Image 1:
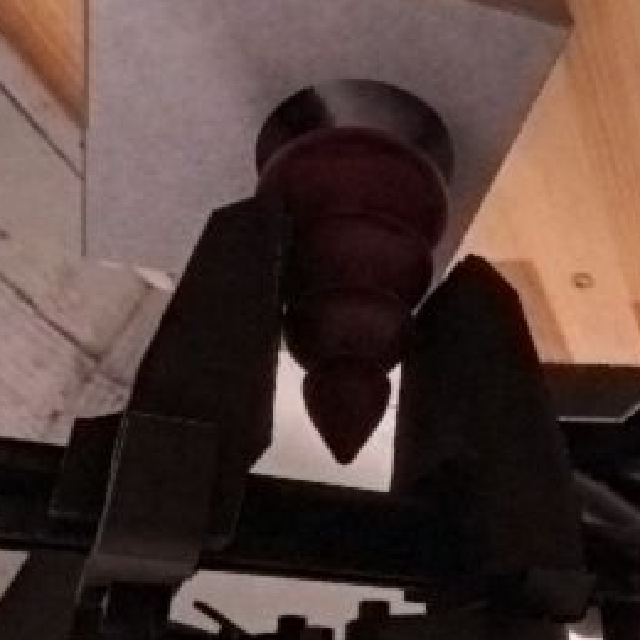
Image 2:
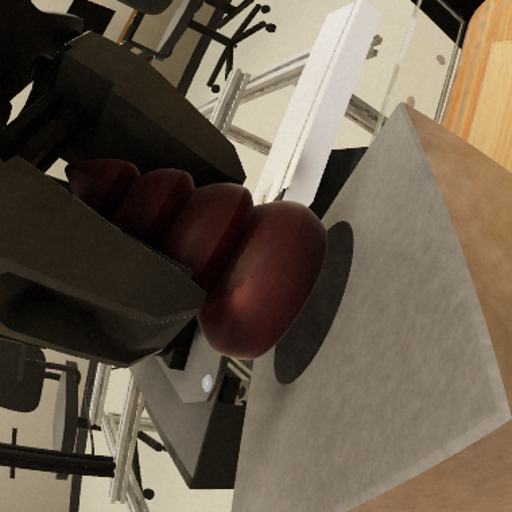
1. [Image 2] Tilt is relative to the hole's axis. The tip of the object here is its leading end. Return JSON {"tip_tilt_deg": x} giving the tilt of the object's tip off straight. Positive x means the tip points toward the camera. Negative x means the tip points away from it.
{"tip_tilt_deg": -5}
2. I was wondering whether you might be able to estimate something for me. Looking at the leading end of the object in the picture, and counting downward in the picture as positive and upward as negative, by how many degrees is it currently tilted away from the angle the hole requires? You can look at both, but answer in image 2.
+8°
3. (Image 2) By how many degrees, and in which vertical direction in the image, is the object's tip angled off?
8° down
